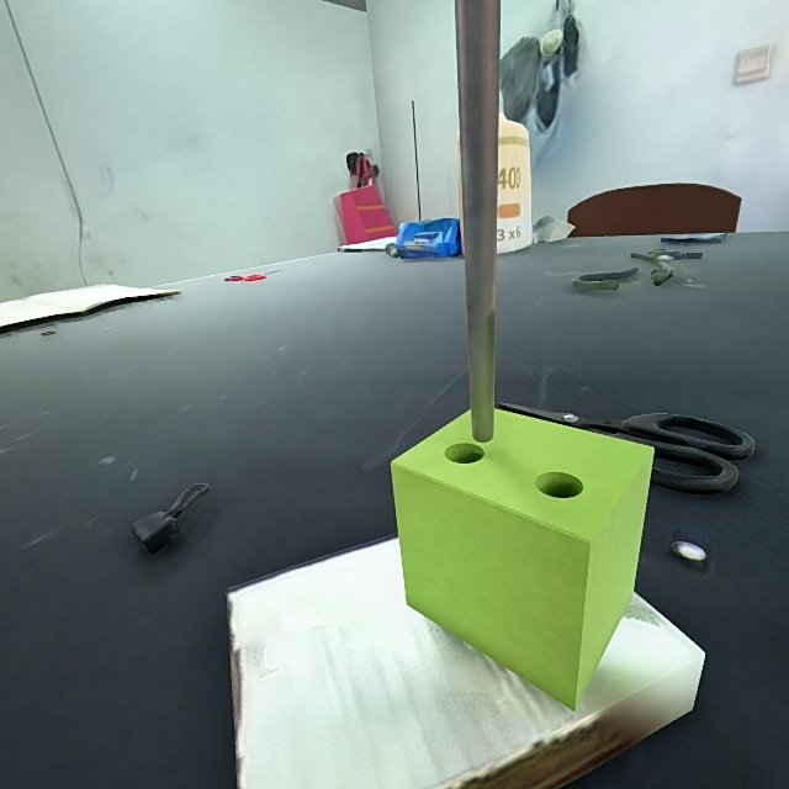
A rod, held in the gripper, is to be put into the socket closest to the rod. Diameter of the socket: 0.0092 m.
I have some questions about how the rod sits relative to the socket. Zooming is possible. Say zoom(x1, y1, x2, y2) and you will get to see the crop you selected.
zoom(370, 320, 560, 510)
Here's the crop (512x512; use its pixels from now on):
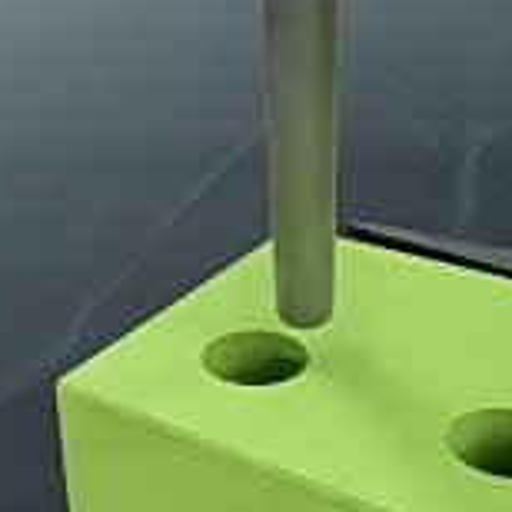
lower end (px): (304, 307)
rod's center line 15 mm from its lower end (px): (303, 186)
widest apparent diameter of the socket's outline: 110 px
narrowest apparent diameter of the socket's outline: 55 px
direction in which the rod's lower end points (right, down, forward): [0.15, 0.68, 0.72]
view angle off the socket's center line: 59°
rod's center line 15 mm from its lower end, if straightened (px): (301, 143)
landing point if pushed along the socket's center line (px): (305, 338)
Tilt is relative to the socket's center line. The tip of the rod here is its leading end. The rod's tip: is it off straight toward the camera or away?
Away, by 24°.
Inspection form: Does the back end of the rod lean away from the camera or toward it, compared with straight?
The back end leans 24° toward the camera.
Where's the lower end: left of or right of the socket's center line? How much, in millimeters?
4 mm right
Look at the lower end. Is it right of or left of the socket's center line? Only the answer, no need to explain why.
right
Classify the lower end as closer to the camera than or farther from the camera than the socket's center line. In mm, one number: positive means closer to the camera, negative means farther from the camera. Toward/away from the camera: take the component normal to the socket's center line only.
-3
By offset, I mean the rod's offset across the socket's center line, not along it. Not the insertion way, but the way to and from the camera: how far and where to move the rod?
3 mm closer to the camera
